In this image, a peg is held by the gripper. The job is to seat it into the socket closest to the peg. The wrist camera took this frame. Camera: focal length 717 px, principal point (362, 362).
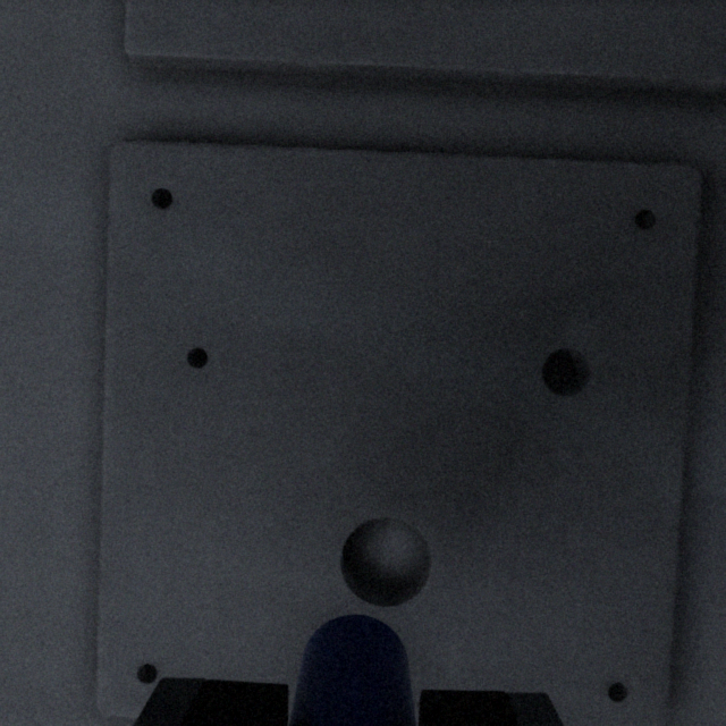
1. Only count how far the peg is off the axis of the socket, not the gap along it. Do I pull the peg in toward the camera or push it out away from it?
Pull it in toward the camera, 5.9 mm.
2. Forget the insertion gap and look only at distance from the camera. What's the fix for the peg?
Move it toward the camera.
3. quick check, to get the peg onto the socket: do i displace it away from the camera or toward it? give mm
toward the camera, 5.9 mm
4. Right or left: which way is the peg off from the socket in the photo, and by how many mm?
Left, 6.1 mm
